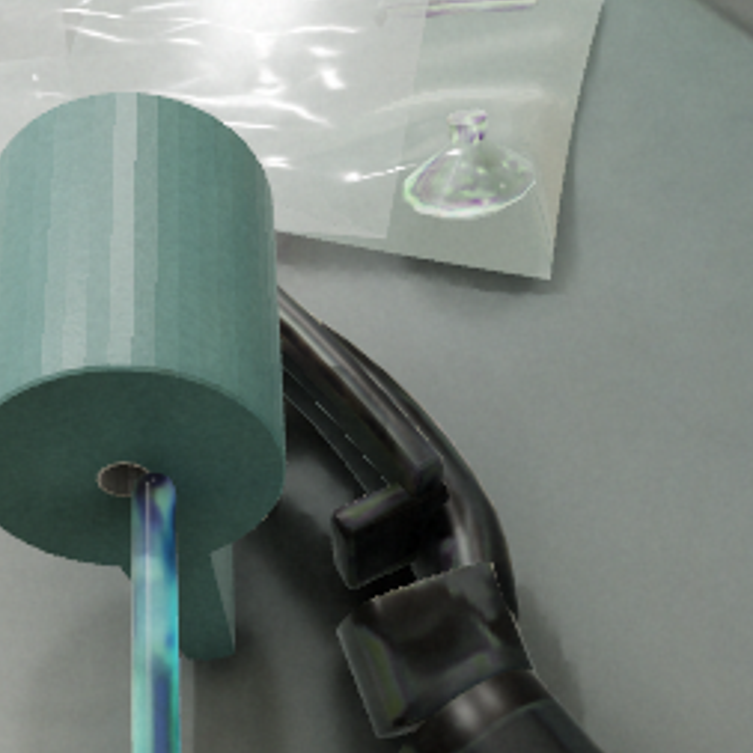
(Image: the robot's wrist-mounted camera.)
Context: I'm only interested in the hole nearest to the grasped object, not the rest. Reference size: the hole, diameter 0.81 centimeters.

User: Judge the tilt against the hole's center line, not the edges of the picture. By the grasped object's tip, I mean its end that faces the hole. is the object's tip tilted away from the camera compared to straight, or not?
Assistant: no
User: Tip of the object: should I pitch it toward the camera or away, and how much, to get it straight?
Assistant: Away, 5°
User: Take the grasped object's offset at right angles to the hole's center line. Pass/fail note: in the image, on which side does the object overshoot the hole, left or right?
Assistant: Right
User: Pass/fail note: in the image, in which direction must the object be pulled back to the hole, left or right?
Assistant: Left
